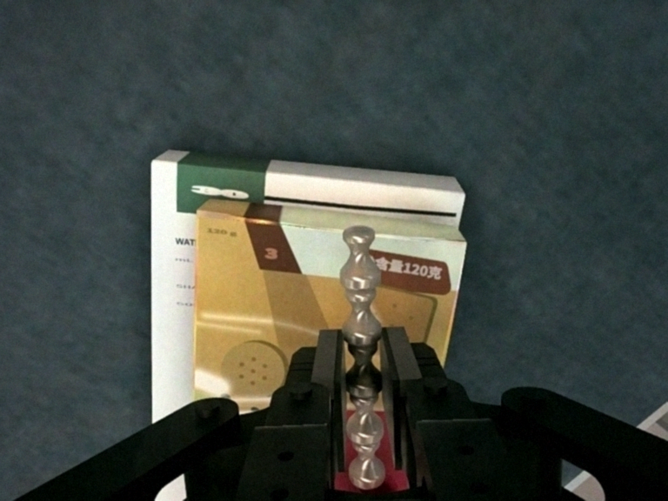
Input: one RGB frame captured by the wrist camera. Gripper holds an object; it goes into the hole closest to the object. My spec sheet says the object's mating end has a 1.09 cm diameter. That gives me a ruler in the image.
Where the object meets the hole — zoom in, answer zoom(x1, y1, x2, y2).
zoom(300, 331, 470, 501)
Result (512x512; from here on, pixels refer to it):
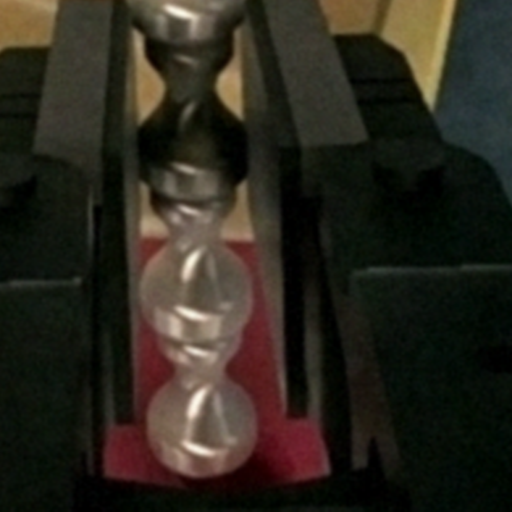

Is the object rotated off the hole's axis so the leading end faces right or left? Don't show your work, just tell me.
right

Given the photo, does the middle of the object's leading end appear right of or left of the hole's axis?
left

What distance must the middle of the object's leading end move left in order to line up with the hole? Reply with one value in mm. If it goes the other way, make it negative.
-3.6
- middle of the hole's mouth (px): (234, 465)
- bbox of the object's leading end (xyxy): [148, 405, 256, 482]
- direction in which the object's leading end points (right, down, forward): [0.05, 0.94, 0.33]
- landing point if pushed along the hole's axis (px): (199, 460)
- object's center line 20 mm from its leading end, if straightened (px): (226, 279)
